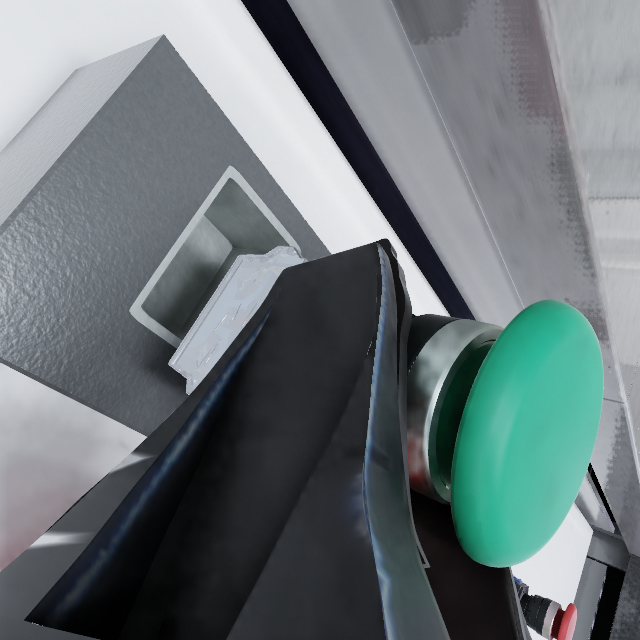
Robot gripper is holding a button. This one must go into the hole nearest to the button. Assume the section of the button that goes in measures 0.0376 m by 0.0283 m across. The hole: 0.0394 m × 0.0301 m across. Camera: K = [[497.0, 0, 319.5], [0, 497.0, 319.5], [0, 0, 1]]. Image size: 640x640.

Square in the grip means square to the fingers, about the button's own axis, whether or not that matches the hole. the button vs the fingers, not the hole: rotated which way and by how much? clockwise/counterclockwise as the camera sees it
counterclockwise, 6°
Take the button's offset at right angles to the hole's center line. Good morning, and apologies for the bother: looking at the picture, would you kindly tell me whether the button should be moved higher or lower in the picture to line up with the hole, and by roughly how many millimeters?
Higher, by 14 mm
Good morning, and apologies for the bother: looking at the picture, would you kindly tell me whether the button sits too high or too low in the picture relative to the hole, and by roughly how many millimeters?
Too low, by 14 mm
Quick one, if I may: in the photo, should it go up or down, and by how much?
Up, 14 mm
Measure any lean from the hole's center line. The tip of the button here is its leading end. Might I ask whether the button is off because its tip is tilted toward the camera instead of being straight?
No
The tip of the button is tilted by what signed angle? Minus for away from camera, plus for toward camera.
-6°
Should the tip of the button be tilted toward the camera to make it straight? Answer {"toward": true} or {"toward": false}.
{"toward": true}
